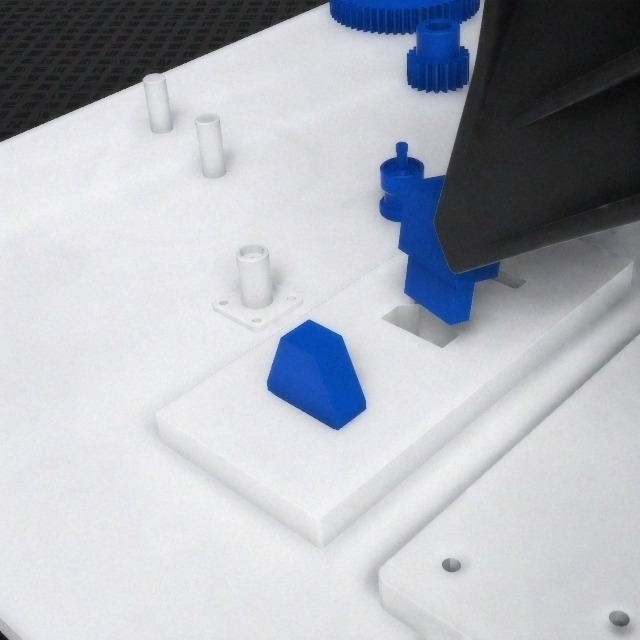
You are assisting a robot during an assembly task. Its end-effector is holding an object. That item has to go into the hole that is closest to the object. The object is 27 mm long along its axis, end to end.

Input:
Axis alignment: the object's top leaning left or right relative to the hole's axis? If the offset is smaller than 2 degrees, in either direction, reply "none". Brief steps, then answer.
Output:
Leading end at (440, 304)
10 mm back along its center line: (446, 265)
If it were straight, that would be at (441, 267)
The difference has a component of 5.4 px right
At about 4.55 px/mm, that's 5.4 / 4.55 = 1.2 mm
Its top leans asin(1.2 / 10) = 7° that way, so its leading end points left
So: Right

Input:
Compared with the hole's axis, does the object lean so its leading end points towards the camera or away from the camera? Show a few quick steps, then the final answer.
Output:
If it were straight, the object would be seen about 55° from end-on
It's seen about 63° from end-on
Its top leans 63 - 55 = 8° away from the camera, so its leading end points towards the camera
So: Towards

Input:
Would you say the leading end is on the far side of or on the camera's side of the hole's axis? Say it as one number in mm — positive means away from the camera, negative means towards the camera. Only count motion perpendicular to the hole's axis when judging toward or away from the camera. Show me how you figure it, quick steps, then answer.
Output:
Leading end at (440, 304), hole at (424, 322)
Gap along the axis ≈ 9.3 mm
Pushed straight in, it lands at (440, 337)
Its miss has a component of 15.3 px towards the camera
Scale that way ≈ 2.54 px/mm
Offset = 15.3 / 2.54 = 6.0 mm
So: -6.0

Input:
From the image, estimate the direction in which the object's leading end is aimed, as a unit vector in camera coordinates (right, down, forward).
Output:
[-0.07, 0.87, 0.48]

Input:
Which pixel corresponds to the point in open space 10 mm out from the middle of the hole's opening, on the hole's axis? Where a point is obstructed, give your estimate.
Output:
(424, 287)
